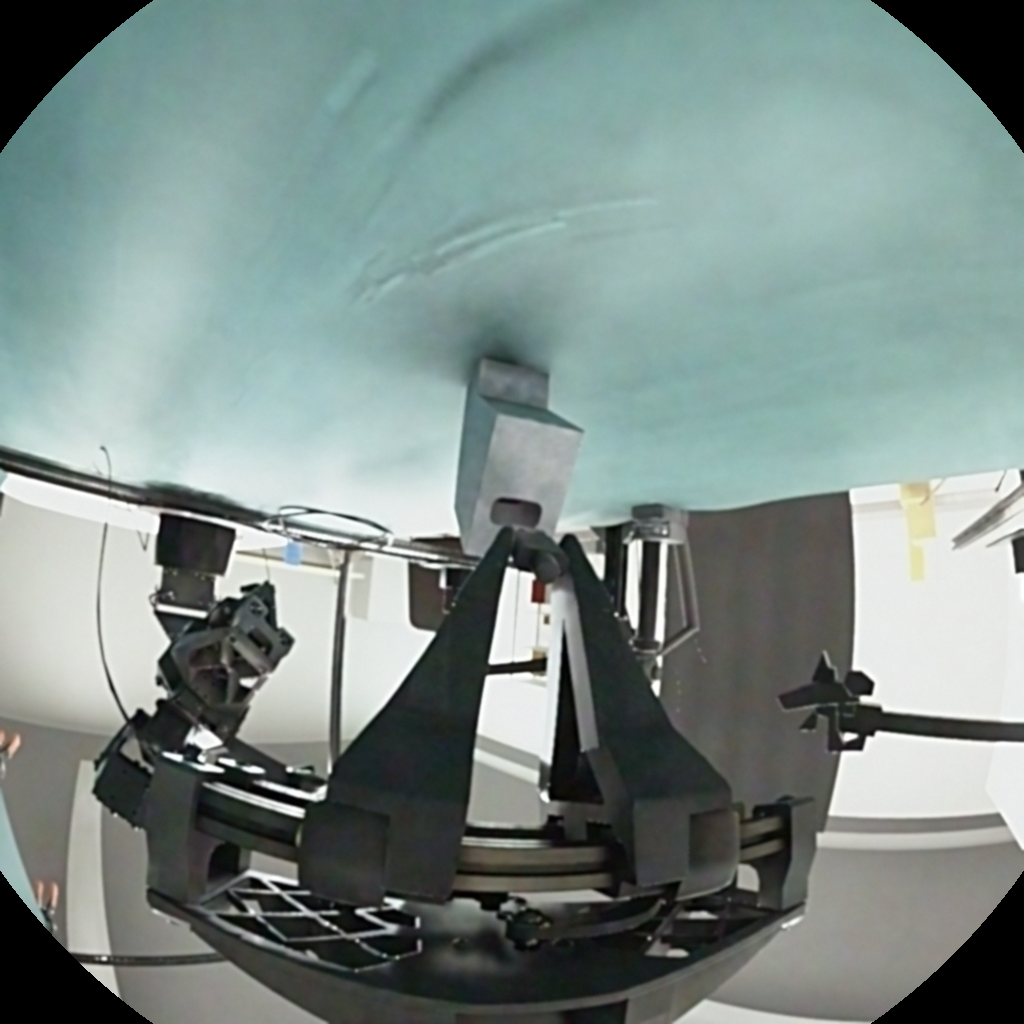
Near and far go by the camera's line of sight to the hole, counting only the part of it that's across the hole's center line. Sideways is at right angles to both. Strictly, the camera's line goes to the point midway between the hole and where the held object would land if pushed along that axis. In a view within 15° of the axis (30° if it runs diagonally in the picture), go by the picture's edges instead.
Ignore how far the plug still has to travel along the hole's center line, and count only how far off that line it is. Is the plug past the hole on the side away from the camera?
Yes

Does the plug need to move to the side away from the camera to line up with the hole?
No

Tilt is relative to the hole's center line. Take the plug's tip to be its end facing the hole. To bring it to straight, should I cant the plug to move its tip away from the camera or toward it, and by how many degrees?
Tip toward the camera, 12.6°

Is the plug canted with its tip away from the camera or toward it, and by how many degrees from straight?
Tip away from the camera, 12.6°

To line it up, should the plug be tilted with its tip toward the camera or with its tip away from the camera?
Tilt it 12.6° with its tip toward the camera.
